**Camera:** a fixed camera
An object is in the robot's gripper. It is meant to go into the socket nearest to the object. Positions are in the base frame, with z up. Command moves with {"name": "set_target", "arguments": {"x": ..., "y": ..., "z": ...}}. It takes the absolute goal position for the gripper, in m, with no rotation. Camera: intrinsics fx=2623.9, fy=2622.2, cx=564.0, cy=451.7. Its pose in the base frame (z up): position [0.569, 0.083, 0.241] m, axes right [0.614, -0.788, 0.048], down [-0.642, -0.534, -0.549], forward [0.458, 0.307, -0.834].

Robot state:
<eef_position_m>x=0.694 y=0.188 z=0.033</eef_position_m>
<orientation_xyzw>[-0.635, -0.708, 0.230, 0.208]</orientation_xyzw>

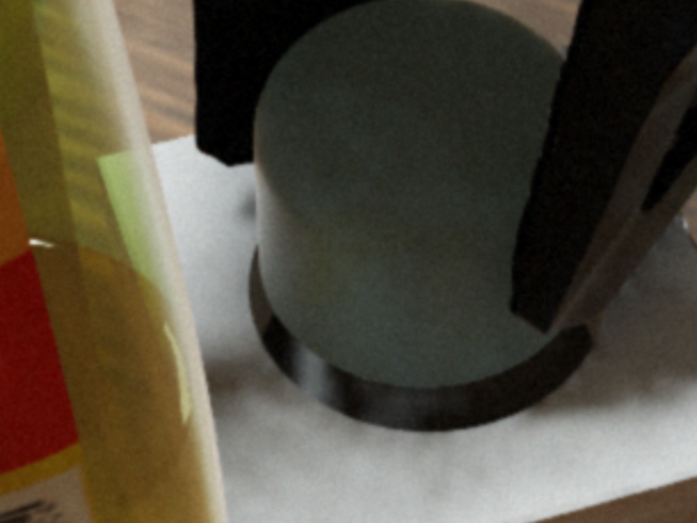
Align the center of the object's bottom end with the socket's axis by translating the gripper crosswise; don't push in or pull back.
{"name": "set_target", "arguments": {"x": 0.692, "y": 0.186, "z": 0.033}}
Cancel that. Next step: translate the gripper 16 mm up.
{"name": "set_target", "arguments": {"x": 0.694, "y": 0.188, "z": 0.049}}
